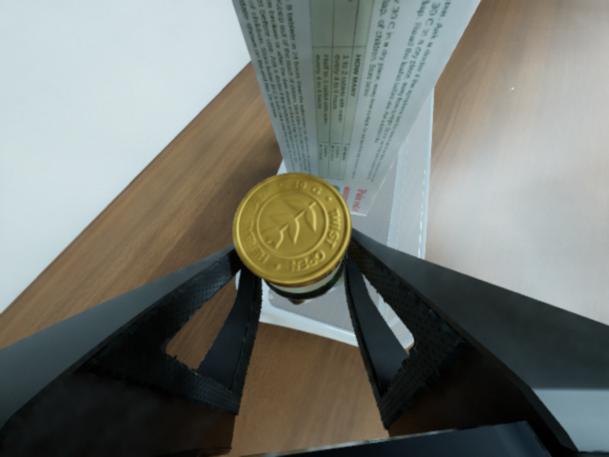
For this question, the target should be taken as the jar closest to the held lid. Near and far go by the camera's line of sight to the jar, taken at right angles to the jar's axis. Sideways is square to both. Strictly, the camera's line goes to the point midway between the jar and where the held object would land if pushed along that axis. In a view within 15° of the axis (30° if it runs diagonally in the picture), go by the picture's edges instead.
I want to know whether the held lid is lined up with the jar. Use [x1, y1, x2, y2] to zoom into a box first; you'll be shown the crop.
[220, 120, 390, 290]
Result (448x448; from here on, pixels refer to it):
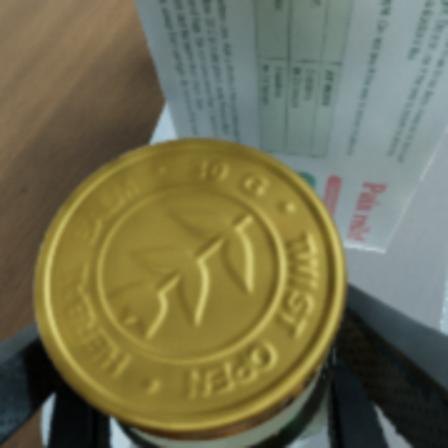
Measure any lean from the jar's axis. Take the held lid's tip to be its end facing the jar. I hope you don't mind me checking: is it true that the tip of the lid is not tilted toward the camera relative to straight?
Yes
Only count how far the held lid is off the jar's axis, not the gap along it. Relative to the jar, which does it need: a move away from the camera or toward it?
toward
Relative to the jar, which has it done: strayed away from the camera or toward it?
away
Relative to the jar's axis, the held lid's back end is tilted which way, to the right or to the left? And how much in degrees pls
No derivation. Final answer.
right, 1°
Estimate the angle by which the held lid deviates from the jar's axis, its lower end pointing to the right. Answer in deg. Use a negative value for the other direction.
-1
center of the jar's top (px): [206, 330]
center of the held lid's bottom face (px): [196, 293]
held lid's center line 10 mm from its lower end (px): [187, 268]
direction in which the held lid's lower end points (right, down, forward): [0.06, 0.34, 0.94]
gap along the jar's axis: 0.0050 m
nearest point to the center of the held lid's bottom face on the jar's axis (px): [202, 319]
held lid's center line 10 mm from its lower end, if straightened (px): [184, 265]
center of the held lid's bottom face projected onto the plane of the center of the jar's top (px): [200, 305]
